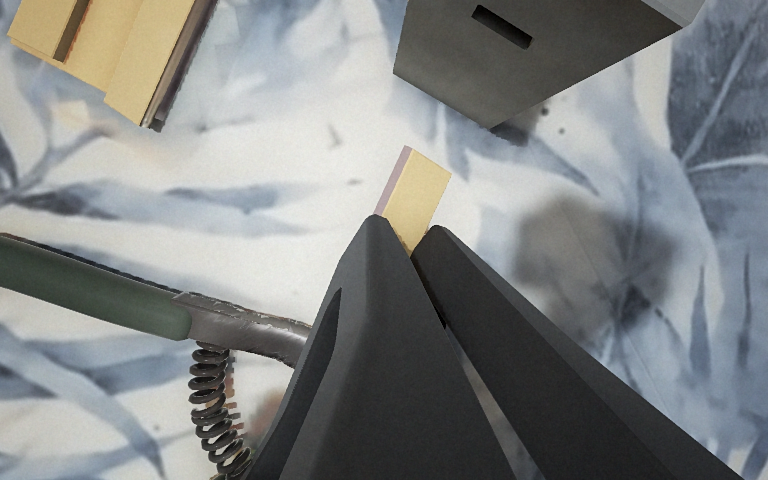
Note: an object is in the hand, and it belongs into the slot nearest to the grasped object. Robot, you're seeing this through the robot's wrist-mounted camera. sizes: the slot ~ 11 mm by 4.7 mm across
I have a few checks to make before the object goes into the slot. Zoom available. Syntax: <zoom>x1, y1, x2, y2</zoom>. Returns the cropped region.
<zoom>290, 0, 620, 330</zoom>
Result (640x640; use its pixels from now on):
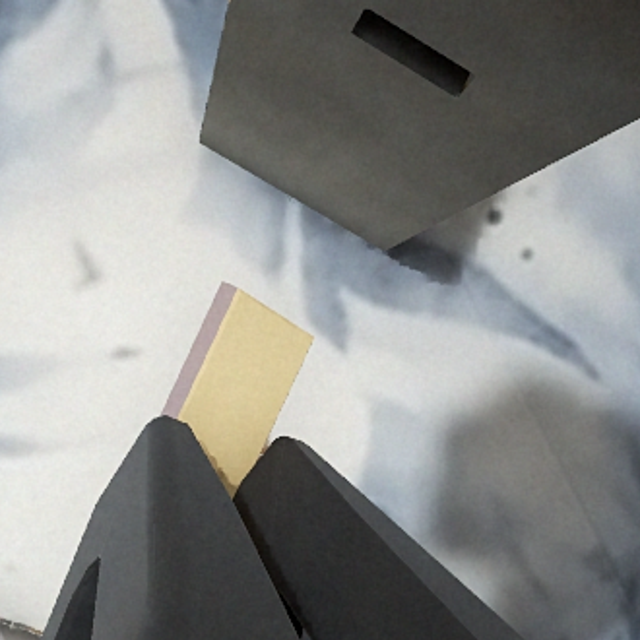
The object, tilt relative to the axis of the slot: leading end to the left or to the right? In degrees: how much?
left, 4°
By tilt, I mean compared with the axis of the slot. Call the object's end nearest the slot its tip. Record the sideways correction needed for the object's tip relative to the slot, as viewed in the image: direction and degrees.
Right, 4°
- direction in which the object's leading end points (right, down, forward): [0.41, -0.89, -0.20]
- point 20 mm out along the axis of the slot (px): [297, 265]
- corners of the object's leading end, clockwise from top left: [221, 280], [239, 287], [323, 328], [302, 319]
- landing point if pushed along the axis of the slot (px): [393, 86]
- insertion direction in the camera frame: [0.48, -0.87, -0.08]
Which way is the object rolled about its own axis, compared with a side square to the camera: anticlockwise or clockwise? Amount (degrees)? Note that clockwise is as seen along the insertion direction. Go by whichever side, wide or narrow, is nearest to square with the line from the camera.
clockwise, 30°
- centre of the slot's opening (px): [413, 54]
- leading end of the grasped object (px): [273, 304]
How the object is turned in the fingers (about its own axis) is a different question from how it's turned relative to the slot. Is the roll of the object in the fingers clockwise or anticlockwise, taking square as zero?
clockwise
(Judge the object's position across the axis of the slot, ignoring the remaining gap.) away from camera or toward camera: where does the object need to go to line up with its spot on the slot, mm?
toward camera, 6.5 mm
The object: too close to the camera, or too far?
Too far
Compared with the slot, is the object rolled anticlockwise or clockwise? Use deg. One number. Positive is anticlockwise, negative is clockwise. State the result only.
-24
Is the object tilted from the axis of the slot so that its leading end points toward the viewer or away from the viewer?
toward
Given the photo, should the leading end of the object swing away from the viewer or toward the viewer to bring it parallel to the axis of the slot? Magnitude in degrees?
away, 7°
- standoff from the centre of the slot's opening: 22.9 mm
